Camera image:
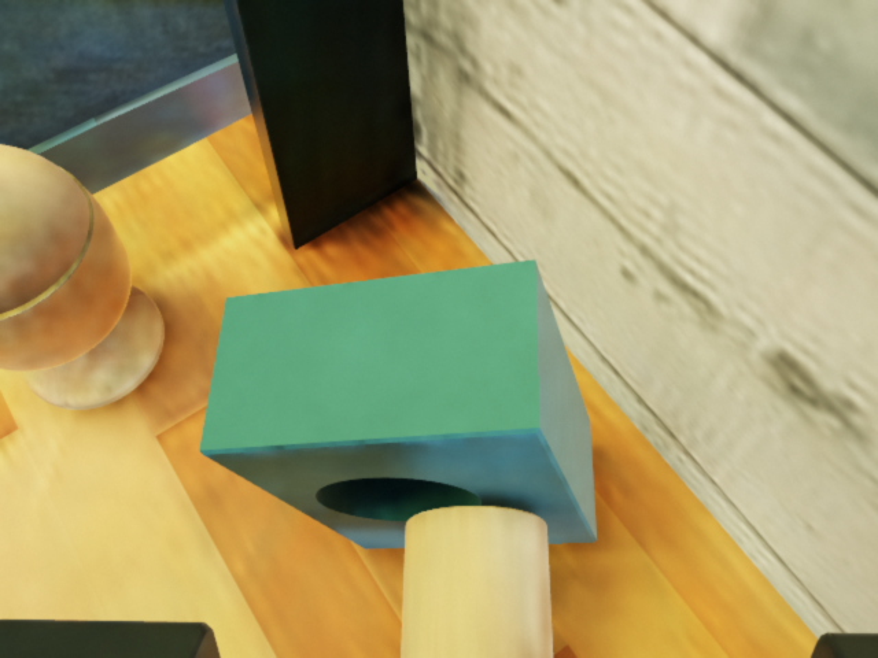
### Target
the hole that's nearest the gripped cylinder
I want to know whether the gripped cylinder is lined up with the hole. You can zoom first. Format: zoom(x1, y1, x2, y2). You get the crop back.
zoom(170, 118, 710, 658)
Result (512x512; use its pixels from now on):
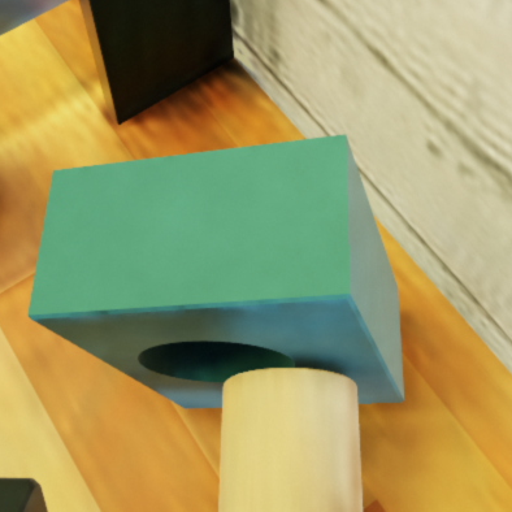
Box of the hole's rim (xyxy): [137, 341, 295, 382]
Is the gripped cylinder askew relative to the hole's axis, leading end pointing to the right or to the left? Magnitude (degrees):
Left, 1°
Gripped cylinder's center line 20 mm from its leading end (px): [290, 482]
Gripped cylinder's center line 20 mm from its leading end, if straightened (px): [288, 482]
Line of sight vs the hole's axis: 75°
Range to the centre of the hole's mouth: 16.5 cm
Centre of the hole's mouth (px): [216, 363]
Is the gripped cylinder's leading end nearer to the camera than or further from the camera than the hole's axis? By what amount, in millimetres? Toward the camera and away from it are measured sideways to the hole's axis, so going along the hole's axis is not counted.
Further, 4.2 mm
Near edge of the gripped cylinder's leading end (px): [293, 366]
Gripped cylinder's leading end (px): [289, 384]
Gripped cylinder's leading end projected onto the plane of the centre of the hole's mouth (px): [289, 371]
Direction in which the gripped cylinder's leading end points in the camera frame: [0.02, -0.88, 0.47]
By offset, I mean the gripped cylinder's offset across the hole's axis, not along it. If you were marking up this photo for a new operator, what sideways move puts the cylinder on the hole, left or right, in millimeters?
Left, 15.9 mm
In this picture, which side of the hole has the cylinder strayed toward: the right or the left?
It has strayed toward the right.
